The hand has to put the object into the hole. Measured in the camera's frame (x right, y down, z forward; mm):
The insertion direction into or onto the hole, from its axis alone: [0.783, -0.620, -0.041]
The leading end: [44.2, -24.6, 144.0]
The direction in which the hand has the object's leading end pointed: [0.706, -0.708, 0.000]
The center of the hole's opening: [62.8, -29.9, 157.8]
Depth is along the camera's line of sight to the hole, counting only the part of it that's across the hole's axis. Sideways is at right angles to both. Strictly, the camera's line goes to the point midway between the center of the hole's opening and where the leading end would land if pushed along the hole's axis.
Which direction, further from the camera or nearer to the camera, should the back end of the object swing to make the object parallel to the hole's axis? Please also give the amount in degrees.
further, 2°
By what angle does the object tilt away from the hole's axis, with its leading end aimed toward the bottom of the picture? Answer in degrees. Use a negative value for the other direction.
-7
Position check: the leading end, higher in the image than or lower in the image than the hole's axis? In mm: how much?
higher, 6 mm
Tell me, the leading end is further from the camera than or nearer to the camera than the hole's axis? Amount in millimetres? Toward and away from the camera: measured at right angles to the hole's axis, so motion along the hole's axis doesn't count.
nearer, 15 mm
